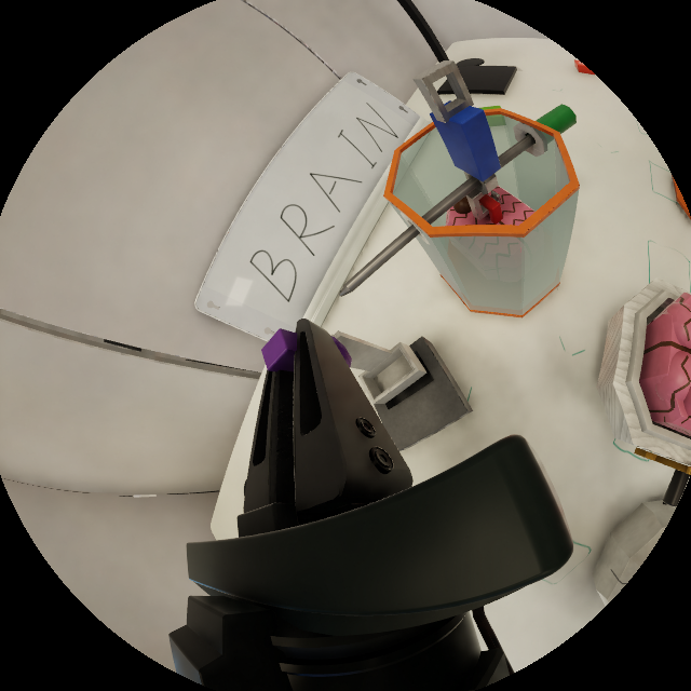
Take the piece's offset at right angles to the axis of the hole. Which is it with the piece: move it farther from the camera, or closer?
Move it closer to the camera, 1.8 mm.

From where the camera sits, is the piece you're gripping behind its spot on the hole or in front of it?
Behind

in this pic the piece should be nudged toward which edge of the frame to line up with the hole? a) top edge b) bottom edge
b

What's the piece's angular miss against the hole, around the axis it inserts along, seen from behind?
2 degrees counterclockwise
